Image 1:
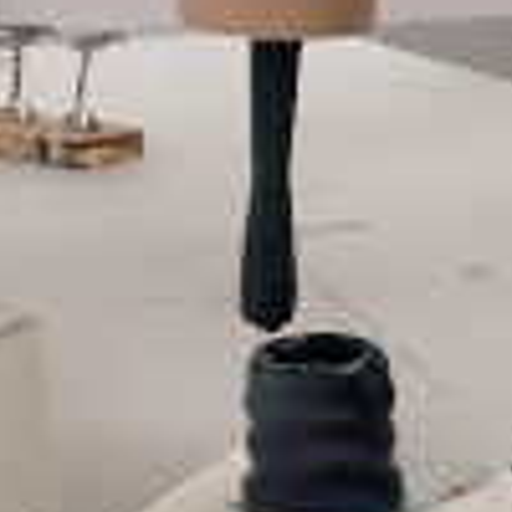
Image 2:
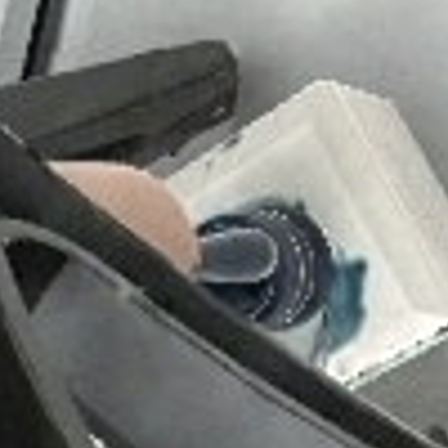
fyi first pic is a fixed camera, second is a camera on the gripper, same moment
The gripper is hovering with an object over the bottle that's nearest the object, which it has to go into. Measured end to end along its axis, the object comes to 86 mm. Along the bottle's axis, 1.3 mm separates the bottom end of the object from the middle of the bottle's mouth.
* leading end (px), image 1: (266, 328)
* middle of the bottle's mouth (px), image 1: (316, 350)
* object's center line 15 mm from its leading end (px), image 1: (271, 146)
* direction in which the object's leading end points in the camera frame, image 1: [-0.08, 0.97, 0.21]
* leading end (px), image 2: (261, 253)
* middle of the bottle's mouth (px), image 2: (226, 273)
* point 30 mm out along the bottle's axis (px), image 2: (68, 294)
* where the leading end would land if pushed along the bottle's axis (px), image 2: (266, 253)
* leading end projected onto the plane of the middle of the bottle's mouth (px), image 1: (267, 344)

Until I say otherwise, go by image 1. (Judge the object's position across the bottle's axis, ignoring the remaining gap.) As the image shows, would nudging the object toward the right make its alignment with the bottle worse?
No

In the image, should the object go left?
No

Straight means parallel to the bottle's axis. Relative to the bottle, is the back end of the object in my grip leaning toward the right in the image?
Yes

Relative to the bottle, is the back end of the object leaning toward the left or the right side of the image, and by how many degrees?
Toward the right side, 3 degrees

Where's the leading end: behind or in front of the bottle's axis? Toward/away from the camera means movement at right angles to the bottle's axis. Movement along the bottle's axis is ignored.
behind

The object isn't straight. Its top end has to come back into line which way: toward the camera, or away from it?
away

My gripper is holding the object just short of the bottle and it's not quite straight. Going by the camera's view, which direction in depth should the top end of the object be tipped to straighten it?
Away from the camera
